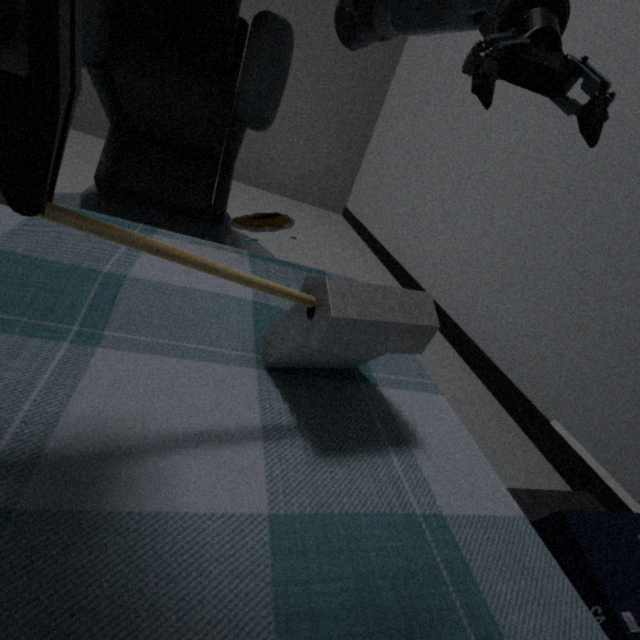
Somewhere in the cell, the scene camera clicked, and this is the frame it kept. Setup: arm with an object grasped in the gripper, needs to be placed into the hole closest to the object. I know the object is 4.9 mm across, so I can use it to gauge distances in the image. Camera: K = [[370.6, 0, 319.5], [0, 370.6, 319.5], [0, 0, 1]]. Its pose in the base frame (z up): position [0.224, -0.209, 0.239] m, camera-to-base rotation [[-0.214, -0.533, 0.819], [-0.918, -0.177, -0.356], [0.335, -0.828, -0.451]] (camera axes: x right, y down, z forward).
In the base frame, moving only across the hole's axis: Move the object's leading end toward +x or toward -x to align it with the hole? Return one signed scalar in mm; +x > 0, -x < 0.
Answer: 0
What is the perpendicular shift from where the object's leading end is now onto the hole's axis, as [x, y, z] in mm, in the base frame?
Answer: [-0.1, 0.0, -4.2]
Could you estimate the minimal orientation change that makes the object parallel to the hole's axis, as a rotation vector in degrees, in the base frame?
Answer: [-10, -2, 3]
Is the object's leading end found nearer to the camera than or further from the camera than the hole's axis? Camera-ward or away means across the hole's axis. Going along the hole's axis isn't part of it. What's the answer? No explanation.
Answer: Nearer
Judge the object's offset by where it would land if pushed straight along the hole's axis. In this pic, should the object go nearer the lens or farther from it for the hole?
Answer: Farther
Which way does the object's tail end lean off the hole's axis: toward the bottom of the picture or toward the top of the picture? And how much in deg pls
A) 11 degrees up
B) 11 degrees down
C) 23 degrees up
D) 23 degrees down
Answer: A
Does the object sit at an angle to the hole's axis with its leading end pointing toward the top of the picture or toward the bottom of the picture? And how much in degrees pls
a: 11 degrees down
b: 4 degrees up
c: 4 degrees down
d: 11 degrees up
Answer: a
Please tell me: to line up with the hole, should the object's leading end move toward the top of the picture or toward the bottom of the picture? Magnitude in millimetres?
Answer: 4 mm down
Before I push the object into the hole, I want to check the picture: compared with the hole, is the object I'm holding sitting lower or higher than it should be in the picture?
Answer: higher
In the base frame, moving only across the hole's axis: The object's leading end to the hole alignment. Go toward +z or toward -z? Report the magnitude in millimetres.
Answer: 4 mm -z
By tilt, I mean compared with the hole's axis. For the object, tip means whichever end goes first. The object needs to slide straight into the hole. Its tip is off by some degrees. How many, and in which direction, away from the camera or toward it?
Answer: 2 degrees, away from the camera.
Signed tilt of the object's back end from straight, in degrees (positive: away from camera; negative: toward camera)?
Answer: -2°
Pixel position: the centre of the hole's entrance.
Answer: (310, 311)
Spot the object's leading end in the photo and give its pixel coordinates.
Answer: (312, 302)
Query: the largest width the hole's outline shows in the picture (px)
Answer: 16
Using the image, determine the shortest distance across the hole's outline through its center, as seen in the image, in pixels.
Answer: 8
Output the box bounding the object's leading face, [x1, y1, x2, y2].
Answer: [309, 296, 316, 308]
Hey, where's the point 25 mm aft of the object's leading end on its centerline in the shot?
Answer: (260, 284)
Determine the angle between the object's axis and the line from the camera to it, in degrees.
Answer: 60
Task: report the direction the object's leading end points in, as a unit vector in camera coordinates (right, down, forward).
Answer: [0.81, 0.26, 0.53]
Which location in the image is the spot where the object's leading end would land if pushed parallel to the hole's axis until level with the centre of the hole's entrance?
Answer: (313, 302)
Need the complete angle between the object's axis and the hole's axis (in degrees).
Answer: 11
